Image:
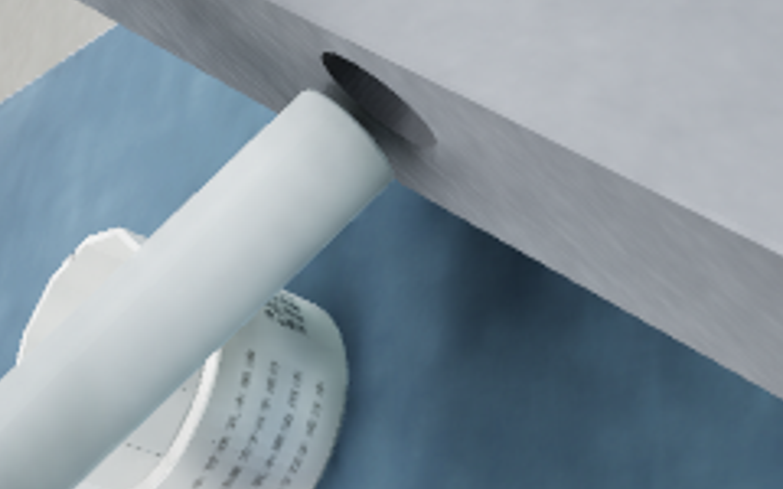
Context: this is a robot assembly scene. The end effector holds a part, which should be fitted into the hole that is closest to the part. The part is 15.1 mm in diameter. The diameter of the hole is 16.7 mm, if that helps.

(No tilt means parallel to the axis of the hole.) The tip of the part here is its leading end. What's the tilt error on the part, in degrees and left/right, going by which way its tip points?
6.6° right
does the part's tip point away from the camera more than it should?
yes
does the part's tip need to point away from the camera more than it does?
no
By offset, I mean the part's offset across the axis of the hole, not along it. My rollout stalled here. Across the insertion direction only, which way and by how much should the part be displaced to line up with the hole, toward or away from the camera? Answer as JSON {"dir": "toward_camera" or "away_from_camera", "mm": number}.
{"dir": "toward_camera", "mm": 10.7}
